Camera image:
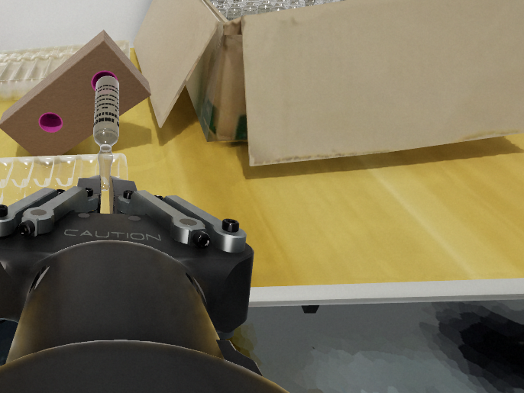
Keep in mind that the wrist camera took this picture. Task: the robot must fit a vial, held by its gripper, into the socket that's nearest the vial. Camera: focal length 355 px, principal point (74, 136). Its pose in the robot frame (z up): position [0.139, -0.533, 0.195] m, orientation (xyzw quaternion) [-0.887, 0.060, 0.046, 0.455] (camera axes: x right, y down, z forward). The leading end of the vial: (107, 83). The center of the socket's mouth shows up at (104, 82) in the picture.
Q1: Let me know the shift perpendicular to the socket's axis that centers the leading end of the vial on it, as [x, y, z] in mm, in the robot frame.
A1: [-2.5, 0.3, -1.6]
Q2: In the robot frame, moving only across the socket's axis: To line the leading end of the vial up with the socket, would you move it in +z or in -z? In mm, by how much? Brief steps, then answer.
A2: Move right ≈ -2.4 mm, along [0.99, -0.13, -0.08]
Move away from the camera ≈ 1.8 mm, along [-0.08, 0.01, -1.00]
z: -2.4 × -0.08 + 1.8 × -1.0 = -1.6 mm
Answer: -z, 1.6 mm
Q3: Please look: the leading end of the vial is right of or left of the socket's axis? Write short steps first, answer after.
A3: Leading end at (107, 83), socket at (104, 82)
Gap along the axis ≈ 4.9 mm
Pushed straight in, it lands at (107, 80)
Its miss has a component of 3.0 px right
Scale that way ≈ 1.27 px/mm
Offset = 3.0 / 1.27 = 2.4 mm
Answer: Right
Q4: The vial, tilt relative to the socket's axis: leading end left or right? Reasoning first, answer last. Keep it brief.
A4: Leading end at (107, 83)
50 mm back along its center line: (106, 134)
If it were straight, that would be at (108, 119)
The difference has a component of 2.1 px left
At about 1.48 px/mm, that's 2.1 / 1.48 = 1.4 mm
Its tail end leans asin(1.4 / 50) = 2° that way, so its leading end points right
Answer: Right
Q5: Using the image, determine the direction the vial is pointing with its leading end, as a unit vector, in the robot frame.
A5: [0.18, 0.94, 0.28]
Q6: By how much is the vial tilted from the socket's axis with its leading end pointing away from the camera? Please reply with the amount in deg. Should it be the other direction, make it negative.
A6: -17
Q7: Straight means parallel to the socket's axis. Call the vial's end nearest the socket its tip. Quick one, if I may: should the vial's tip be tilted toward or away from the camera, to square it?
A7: Away
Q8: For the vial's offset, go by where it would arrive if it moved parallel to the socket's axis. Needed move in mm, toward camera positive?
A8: -1.8 mm
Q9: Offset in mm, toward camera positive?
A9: 1.8 mm
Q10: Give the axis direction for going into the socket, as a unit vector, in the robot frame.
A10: [0.13, 0.99, 0.00]
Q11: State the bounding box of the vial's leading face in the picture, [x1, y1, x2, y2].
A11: [96, 75, 118, 91]
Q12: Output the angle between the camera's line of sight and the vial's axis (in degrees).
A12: 45°
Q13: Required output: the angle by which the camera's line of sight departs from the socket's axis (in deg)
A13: 28°
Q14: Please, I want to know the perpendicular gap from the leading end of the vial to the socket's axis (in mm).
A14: 2.9 mm
